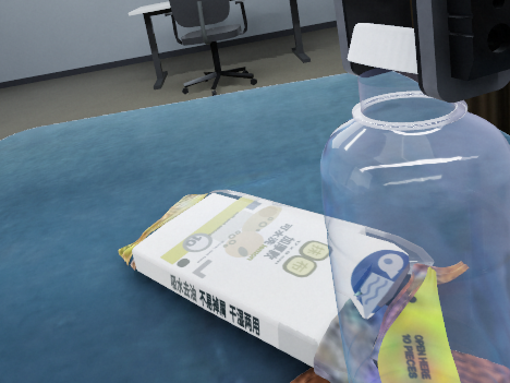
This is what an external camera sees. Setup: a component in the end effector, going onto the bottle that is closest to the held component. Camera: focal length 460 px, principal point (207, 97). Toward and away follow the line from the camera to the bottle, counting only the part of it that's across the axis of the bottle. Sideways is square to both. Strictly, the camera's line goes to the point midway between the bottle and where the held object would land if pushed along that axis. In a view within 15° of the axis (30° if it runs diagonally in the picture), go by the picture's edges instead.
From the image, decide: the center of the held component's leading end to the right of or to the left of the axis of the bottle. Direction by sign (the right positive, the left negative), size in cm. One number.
0.0
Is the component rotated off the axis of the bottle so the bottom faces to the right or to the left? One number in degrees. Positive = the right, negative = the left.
-15
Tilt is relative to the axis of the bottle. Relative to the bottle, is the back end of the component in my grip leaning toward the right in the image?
Yes
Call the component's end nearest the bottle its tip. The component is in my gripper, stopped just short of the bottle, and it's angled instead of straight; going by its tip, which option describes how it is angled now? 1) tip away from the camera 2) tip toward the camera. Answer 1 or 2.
2
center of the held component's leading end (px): (404, 68)
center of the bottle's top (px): (406, 106)
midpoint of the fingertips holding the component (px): (415, 57)
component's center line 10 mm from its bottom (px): (411, 33)
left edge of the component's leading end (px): (347, 59)
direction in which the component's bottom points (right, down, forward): [-0.13, 0.98, 0.18]
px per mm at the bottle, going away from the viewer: 1.1
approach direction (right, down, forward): [0.18, 0.95, 0.25]
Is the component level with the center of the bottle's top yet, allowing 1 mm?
no
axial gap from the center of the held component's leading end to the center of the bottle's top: 1.2 cm
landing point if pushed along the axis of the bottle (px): (407, 106)
